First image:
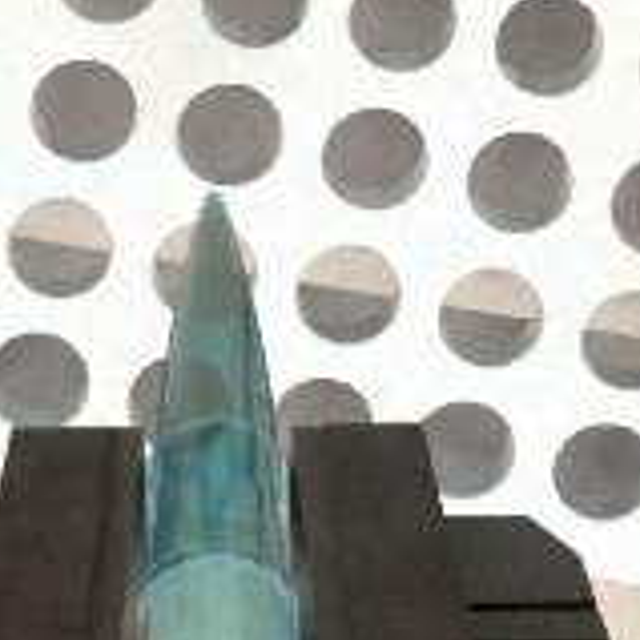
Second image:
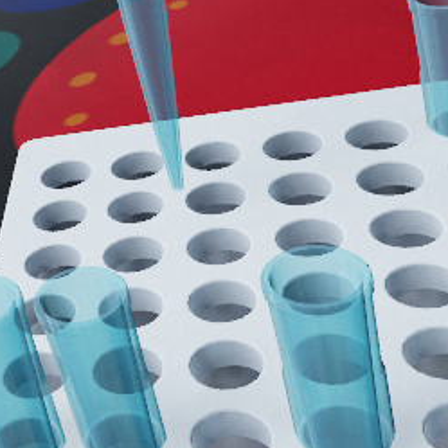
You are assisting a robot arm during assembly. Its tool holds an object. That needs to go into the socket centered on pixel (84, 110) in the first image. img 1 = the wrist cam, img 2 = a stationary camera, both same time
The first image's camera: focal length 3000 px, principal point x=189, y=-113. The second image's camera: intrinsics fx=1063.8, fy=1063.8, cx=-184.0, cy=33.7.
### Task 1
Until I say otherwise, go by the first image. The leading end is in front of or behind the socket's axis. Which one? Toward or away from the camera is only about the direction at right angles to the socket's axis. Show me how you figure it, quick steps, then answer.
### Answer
The first image: leading end at x=213, y=200, socket at x=84, y=110
The second image: leading end at x=178, y=188, socket at x=213, y=154
Let g be the gap along the axis, d the offset away from the first image's camera, and s the offset to the right in the first image
s ≈ 9.4 mm
In the first image it looks 5.5 mm out along the axis: 0.31 g + 0.95 d - 0.07 s = 5.5
In the second image it looks -3.6 mm out along the axis: 0.85 g - 0.03 d - 0.53 s = -3.6
Solving: g = 1.8 mm, d = 5.9 mm
Final answer: Behind
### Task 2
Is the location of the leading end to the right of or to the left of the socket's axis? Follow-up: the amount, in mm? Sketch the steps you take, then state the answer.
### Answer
Leading end at x=213, y=200, socket at x=84, y=110
Gap along the axis ≈ 1.8 mm
Pushed straight in, it lands at x=213, y=192
Its miss has a component of 131.4 px to the right
Scale that way ≈ 13.96 px/mm
Offset = 131.4 / 13.96 = 9.4 mm
Final answer: Right, 9.4 mm
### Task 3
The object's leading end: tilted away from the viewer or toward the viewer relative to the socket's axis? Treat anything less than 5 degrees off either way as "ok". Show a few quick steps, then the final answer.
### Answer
Leading end at x=213, y=200
50 mm back along its center line: x=217, y=472
If it were straight, that would be at x=223, y=509
The difference has a component of 36.6 px toward the viewer
At about 16.77 px/mm, that's 36.6 / 16.77 = 2.2 mm
Its rear end leans asin(2.2 / 50) = 3° that way, so its leading end points away from the viewer
Final answer: ok
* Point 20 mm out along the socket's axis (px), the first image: x=74, y=206
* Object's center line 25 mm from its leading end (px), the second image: x=146, y=22
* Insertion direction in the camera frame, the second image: [0.32, 0.88, 0.34]
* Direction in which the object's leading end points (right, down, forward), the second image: [0.28, 0.89, 0.35]
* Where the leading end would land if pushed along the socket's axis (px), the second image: x=180, y=199
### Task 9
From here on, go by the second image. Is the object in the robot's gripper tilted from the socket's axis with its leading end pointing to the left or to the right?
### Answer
Left
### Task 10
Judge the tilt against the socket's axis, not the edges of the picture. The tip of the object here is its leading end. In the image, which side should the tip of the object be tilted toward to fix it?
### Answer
Right
